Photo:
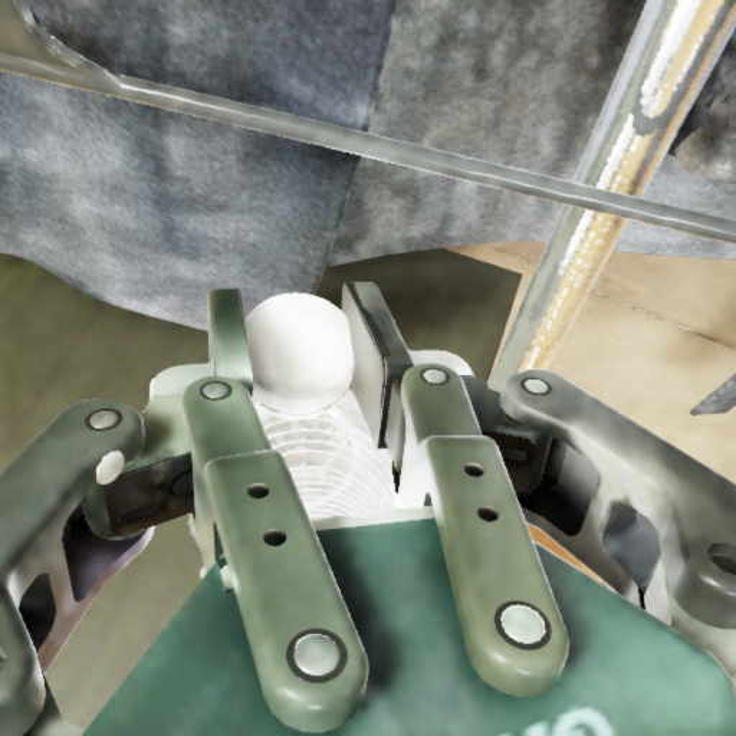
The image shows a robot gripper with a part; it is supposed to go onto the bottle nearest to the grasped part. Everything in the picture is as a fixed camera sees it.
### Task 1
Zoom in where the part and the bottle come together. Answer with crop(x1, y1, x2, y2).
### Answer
crop(150, 210, 440, 500)
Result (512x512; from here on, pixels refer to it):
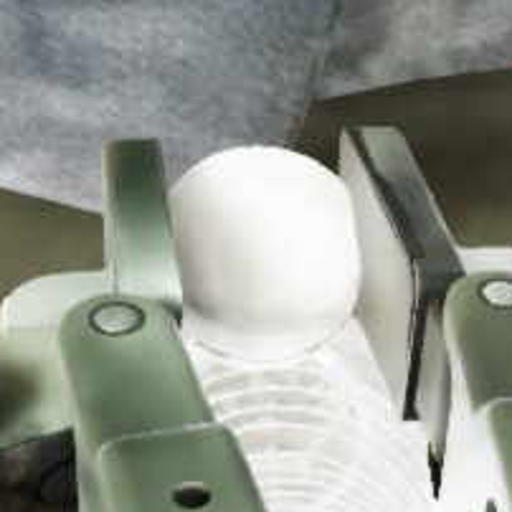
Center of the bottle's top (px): (264, 392)
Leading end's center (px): (256, 274)
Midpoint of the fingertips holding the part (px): (252, 197)
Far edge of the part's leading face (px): (249, 183)
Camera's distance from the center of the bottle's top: 17.6 cm
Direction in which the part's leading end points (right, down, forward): [-0.18, 0.43, 0.89]
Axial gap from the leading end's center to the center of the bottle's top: 5.1 mm
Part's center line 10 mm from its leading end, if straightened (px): (253, 237)
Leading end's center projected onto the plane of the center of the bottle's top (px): (257, 291)
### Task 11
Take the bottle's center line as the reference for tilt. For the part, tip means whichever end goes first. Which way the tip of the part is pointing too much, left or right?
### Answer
It points too much to the left.
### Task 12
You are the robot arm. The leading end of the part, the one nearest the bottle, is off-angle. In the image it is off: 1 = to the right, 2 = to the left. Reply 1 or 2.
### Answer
2
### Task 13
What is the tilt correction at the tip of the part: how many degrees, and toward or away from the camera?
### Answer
4° toward the camera
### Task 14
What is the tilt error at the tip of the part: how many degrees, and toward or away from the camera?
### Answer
4° away from the camera
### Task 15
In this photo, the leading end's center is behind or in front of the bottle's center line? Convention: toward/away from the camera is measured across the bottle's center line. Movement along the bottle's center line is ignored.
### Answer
Behind
